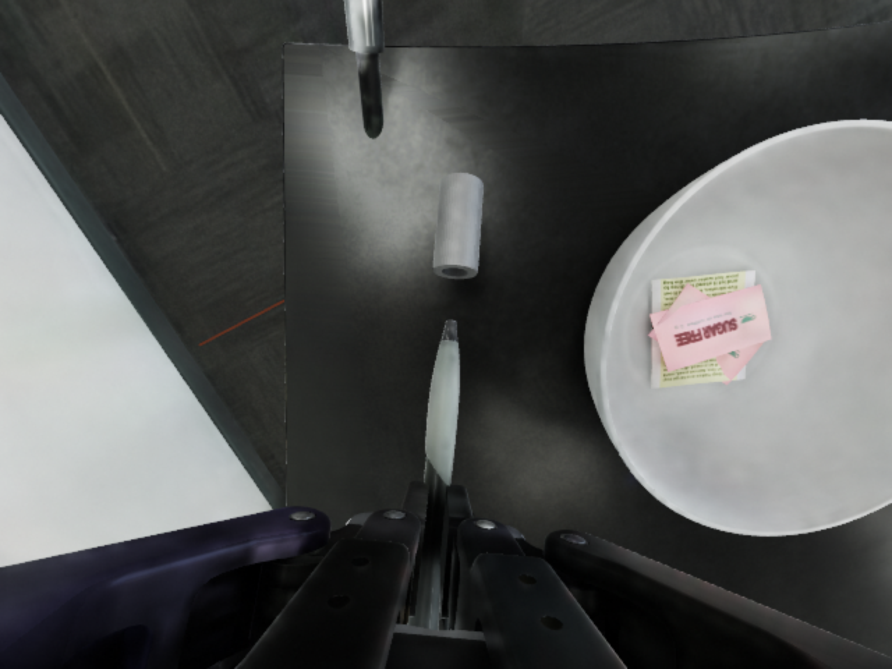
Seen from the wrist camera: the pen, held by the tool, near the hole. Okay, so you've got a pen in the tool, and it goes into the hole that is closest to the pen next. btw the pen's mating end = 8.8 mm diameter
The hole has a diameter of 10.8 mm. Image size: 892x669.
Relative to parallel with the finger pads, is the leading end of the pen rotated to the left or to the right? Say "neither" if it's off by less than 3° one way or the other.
neither
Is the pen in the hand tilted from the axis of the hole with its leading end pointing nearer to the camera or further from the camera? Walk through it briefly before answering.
Leading end at (451, 321)
50 mm back along its center line: (438, 459)
If it were straight, that would be at (441, 457)
The difference has a component of 3.4 px nearer to the camera
At about 0.64 px/mm, that's 3.4 / 0.64 = 5.3 mm
Its back end leans asin(5.3 / 50) = 6° that way, so its leading end points further from the camera
=> Further
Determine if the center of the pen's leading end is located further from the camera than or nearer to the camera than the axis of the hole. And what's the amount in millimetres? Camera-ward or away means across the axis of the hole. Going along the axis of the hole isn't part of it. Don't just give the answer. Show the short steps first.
Leading end at (451, 321), hole at (455, 272)
Gap along the axis ≈ 21.1 mm
Pushed straight in, it lands at (455, 267)
Its miss has a component of 4.6 px nearer to the camera
Scale that way ≈ 0.81 px/mm
Offset = 4.6 / 0.81 = 5.7 mm
=> Nearer, 5.7 mm
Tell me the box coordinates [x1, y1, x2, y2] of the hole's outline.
[441, 267, 468, 276]
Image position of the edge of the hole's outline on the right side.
(468, 273)
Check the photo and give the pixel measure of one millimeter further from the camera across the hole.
0.8
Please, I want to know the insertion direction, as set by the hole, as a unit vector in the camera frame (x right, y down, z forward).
[0.08, -0.99, 0.13]
